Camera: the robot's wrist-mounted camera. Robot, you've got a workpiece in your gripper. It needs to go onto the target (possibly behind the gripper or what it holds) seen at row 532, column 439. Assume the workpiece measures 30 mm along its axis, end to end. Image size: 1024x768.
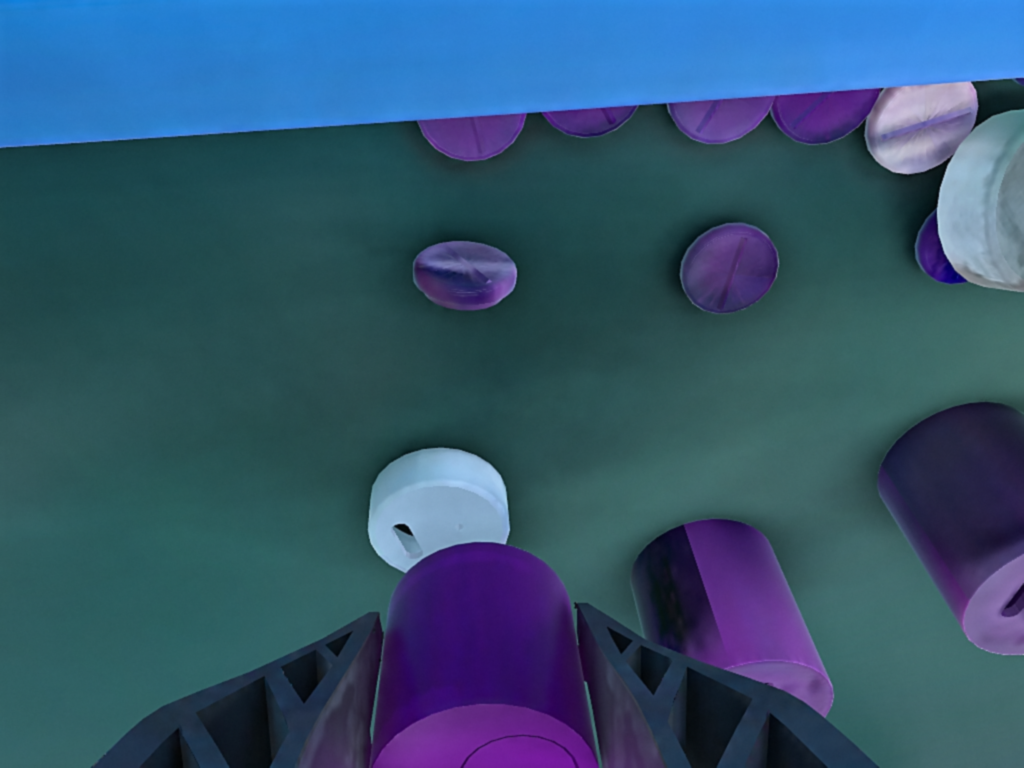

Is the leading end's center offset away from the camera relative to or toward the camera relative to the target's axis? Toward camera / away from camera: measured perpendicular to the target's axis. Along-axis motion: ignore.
Away
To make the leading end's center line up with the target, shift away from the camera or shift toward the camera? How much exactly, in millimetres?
Toward, 2 mm
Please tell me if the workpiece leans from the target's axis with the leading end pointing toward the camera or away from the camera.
Away
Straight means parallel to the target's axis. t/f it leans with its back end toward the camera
true
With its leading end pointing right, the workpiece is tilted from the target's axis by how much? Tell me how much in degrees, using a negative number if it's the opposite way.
1.4
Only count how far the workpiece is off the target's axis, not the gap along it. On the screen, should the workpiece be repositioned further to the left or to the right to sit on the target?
It should be repositioned further to the left.
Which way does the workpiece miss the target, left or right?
right
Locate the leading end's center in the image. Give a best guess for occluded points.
(479, 615)
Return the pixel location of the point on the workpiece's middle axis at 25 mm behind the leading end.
(483, 753)
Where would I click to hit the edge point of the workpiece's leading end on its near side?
(478, 540)
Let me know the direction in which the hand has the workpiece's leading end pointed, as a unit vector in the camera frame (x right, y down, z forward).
[-0.05, -0.43, 0.90]
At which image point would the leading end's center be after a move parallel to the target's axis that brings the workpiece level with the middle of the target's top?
(475, 541)
